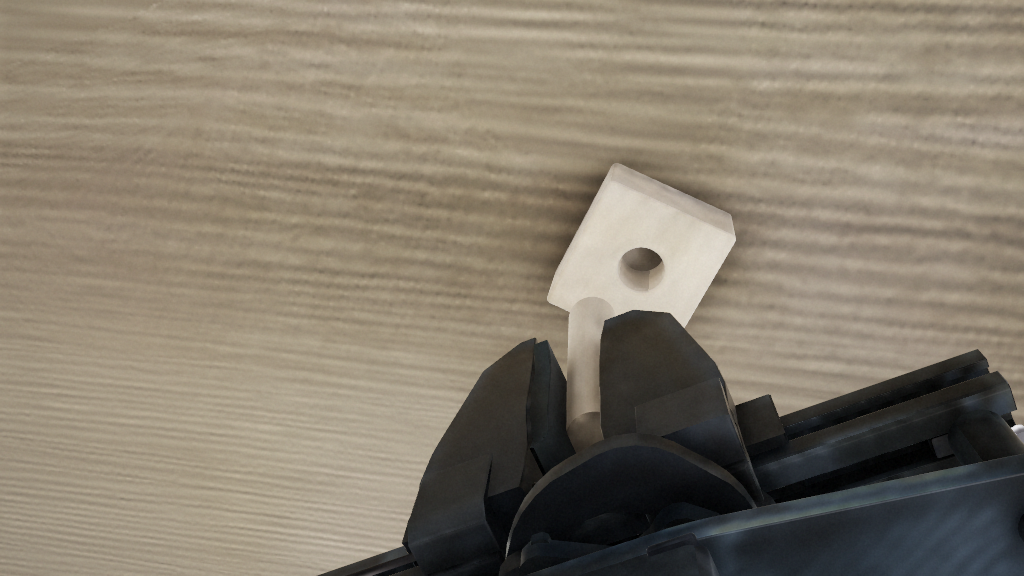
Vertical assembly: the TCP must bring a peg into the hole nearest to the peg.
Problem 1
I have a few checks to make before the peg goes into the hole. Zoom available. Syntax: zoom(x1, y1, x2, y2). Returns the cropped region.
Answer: zoom(470, 170, 710, 410)
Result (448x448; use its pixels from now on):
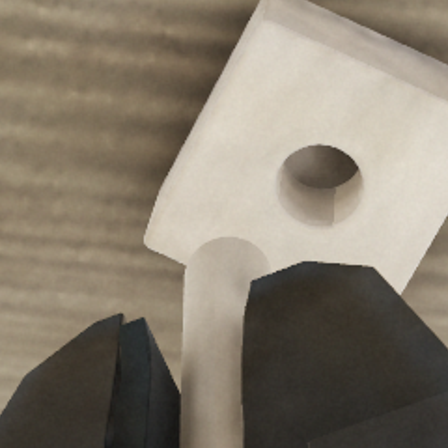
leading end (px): [228, 274]
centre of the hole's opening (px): [319, 187]
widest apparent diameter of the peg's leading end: 88 px
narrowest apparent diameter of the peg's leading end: 80 px
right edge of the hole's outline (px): [363, 194]
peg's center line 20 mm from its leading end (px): [230, 358]
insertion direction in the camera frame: [0.15, -0.34, 0.93]
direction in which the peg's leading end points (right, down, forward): [0.07, -0.36, 0.93]
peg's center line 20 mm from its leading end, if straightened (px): [211, 354]
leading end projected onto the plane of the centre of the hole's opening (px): [241, 208]
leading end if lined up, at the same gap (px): [313, 252]
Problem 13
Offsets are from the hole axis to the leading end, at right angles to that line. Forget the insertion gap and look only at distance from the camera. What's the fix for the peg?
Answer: Move it toward the camera.
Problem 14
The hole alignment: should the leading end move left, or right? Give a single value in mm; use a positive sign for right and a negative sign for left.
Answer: 8.2
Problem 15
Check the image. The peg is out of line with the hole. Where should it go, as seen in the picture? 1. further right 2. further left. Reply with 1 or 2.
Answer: 1
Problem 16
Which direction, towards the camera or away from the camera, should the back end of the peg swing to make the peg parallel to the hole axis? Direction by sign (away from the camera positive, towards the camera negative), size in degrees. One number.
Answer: 0
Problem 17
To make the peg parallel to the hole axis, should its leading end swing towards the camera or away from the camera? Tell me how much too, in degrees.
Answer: 0 degrees
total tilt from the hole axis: 5 degrees
